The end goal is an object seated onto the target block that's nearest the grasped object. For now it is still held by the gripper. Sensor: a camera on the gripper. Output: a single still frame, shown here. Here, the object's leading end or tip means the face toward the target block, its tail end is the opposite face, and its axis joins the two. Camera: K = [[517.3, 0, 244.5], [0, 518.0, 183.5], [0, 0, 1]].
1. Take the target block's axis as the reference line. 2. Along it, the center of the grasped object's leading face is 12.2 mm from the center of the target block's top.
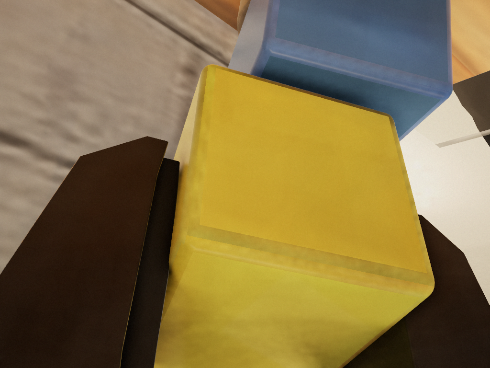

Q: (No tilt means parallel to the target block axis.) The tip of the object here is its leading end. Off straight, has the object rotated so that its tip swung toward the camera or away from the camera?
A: Away from the camera
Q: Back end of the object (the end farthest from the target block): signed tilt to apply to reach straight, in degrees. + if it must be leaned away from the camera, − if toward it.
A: 18°
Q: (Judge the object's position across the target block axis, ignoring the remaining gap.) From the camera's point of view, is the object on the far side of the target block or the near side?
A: The near side
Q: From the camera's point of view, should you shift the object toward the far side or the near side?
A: The far side
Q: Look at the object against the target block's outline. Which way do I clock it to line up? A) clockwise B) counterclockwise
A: B
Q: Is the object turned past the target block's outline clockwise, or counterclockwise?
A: clockwise
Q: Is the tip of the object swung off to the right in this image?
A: No.
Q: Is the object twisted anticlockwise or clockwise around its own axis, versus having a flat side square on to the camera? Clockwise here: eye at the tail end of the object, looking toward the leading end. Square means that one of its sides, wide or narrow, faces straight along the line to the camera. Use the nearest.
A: clockwise
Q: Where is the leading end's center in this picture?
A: (238, 213)
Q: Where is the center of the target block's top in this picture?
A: (295, 160)
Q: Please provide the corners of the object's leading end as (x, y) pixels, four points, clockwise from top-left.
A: (205, 56), (396, 110), (257, 304), (133, 281)
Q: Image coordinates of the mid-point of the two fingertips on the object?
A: (264, 214)
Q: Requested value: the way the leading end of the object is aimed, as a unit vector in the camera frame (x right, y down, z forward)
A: [0.03, -0.75, 0.66]
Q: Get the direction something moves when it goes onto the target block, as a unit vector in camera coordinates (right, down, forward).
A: [0.13, -0.91, 0.40]
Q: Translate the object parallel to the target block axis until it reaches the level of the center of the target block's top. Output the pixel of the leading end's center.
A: (247, 152)
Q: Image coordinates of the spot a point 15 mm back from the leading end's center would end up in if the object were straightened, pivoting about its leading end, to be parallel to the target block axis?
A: (226, 297)
